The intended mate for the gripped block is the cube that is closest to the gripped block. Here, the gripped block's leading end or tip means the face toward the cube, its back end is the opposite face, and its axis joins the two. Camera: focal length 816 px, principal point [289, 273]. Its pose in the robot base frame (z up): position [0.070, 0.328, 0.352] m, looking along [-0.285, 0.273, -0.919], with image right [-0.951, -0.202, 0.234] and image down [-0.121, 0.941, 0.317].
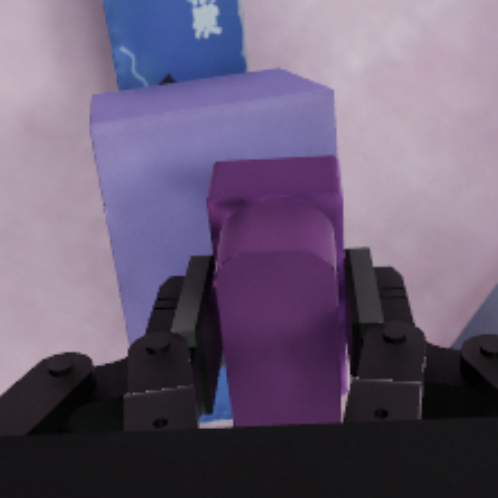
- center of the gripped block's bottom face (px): [283, 264]
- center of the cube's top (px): [230, 223]
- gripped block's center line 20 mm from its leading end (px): [282, 310]
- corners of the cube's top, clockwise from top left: [87, 121], [334, 87], [351, 311], [129, 353]
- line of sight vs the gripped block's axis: 34 degrees
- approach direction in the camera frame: [-0.23, -0.32, 0.92]
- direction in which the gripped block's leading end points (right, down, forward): [0.01, -0.58, 0.82]
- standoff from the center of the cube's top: 30.2 mm
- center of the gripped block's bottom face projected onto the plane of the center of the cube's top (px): [260, 233]
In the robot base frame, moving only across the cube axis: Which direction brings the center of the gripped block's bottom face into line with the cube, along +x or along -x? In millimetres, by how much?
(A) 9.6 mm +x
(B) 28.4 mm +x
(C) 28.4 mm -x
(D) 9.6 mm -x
A
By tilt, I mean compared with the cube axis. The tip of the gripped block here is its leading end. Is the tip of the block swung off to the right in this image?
Yes.
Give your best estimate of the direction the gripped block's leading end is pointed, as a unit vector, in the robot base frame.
[-0.17, -0.32, -0.93]
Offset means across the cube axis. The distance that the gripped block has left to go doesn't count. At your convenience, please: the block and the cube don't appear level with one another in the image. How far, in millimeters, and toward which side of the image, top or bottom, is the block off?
Toward the bottom, 3.6 mm
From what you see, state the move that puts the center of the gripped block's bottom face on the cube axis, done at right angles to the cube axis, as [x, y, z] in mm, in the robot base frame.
[9.6, -1.6, 0.0]
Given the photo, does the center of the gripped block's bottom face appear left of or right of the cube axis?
right
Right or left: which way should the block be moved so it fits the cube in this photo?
left
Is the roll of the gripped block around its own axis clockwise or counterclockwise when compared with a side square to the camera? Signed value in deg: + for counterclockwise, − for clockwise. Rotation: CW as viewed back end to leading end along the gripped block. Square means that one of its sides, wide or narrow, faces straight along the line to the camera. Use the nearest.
5
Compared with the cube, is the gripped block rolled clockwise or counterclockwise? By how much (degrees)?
1 degree clockwise
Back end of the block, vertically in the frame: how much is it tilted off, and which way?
16°, down
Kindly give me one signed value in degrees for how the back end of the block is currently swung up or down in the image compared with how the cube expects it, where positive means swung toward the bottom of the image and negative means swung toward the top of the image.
+16°
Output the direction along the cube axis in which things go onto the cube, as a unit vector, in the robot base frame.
[0.00, 0.00, -1.00]
